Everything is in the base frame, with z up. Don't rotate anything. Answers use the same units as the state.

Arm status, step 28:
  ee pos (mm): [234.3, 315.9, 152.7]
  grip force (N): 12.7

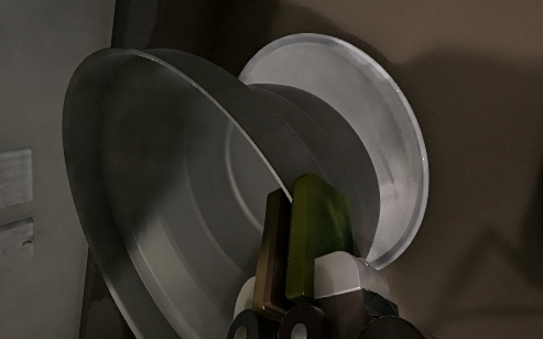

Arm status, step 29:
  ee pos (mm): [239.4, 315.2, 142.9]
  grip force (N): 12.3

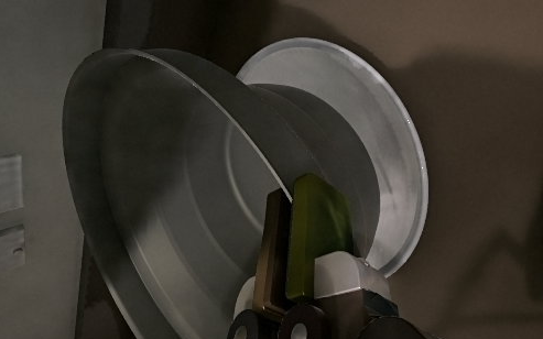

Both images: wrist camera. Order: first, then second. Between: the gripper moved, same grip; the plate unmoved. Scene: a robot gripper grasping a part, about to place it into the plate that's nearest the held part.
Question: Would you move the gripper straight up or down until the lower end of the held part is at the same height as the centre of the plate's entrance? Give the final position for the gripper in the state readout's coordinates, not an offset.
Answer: [239.4, 315.2, 128.9]

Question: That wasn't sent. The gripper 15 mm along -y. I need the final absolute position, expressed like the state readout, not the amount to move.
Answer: [239.4, 300.2, 142.9]

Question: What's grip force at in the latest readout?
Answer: 12.3 N
